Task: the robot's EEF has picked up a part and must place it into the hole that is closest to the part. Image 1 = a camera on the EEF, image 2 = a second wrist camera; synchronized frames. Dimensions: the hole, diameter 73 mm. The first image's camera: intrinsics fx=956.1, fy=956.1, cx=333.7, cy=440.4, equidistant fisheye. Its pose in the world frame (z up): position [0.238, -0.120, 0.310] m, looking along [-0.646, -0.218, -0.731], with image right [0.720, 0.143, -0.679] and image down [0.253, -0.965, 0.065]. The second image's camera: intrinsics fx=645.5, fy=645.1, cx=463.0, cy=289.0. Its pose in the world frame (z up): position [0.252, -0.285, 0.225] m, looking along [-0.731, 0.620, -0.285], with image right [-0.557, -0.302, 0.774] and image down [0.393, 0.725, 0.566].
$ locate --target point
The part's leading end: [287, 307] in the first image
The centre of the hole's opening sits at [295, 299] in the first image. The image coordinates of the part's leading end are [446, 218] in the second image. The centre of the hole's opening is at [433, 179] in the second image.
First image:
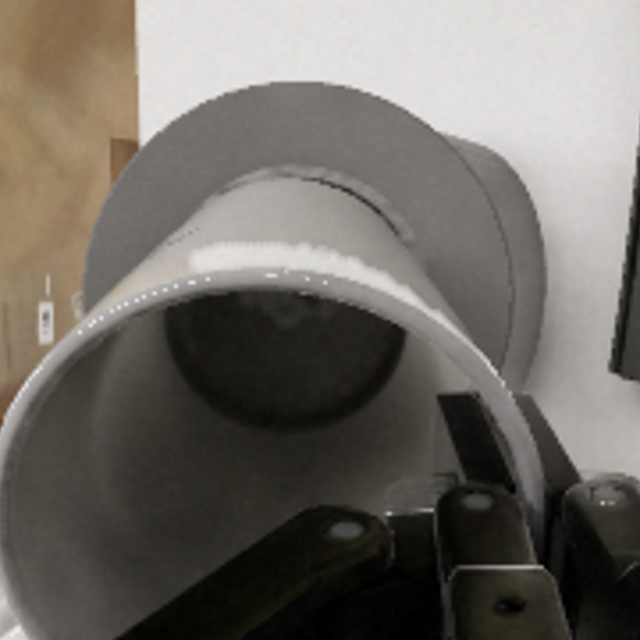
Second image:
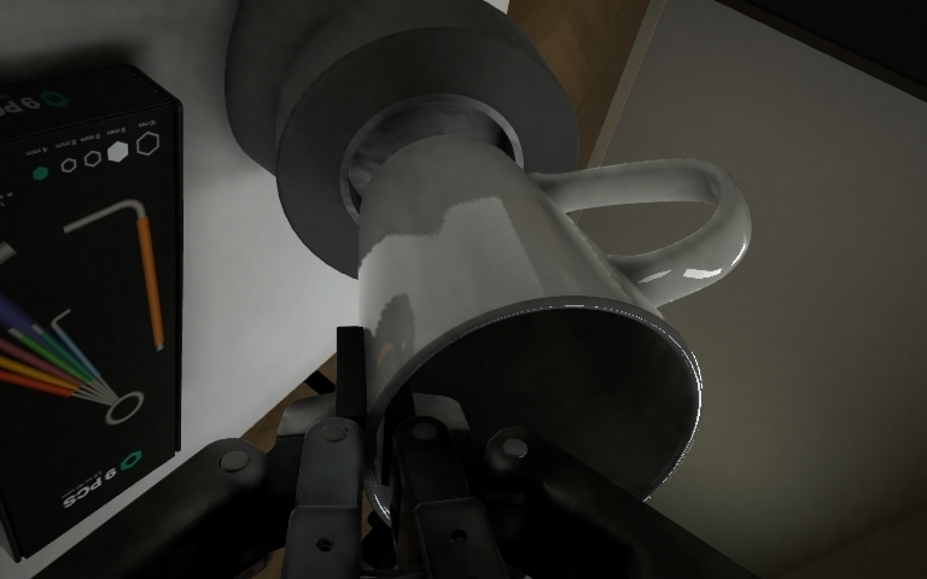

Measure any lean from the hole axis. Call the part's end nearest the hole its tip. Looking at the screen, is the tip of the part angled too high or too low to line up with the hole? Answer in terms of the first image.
Too high
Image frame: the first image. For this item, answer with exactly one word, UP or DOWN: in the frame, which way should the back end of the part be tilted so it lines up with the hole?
UP
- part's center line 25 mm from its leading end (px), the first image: [284, 335]
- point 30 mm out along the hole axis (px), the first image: [289, 307]
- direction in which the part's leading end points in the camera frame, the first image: [-0.02, -0.41, 0.91]
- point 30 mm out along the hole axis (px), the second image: [446, 222]
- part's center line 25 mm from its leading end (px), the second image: [458, 247]
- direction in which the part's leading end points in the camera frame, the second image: [-0.19, -0.52, 0.83]
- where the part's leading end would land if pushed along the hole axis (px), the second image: [435, 179]
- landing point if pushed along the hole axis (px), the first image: [293, 299]
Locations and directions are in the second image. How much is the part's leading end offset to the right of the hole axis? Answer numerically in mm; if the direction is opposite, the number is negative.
0.6
